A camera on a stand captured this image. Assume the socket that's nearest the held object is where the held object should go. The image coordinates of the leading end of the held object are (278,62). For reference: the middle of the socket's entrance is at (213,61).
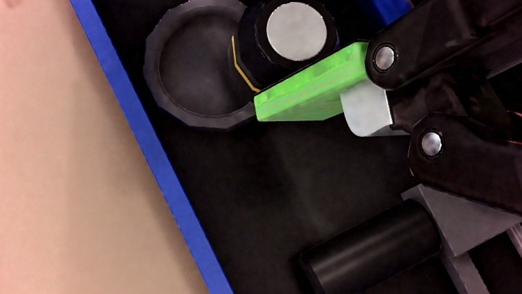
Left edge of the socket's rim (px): (156,54)
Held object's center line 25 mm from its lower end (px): (297,30)
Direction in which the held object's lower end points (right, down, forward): [-0.16, 0.19, 0.97]
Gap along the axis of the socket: 2.2 mm
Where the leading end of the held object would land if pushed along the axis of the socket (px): (277,64)
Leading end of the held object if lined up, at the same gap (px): (212,58)
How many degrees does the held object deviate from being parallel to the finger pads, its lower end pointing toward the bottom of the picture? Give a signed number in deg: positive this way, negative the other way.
0
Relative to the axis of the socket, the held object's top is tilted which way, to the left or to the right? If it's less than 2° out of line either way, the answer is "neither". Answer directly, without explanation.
Right
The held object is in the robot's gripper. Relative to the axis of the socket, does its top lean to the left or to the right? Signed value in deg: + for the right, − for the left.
+6
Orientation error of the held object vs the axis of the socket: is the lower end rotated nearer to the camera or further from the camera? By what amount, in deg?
Nearer, 1°
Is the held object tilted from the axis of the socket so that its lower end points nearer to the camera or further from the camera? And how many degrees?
Nearer, 1°
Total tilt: 6°
